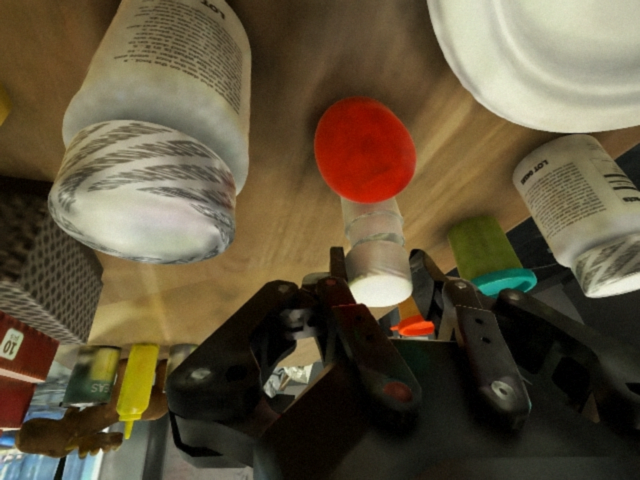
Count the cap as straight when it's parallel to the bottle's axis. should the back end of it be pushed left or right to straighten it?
right
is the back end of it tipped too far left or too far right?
left
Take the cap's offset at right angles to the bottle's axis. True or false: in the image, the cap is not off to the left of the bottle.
False
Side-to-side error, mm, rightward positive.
-2.5 mm
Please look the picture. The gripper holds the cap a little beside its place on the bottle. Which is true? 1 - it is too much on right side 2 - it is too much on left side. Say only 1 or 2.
2
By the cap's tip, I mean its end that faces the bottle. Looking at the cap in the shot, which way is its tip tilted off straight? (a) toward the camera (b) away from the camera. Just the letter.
b
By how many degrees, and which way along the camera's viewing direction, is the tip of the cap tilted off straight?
9° away from the camera
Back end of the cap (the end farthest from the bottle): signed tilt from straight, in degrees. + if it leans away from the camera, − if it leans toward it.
-9°
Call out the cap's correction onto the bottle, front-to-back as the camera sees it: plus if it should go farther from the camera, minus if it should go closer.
+3.1 mm
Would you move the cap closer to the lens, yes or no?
No
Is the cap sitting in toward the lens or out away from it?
in
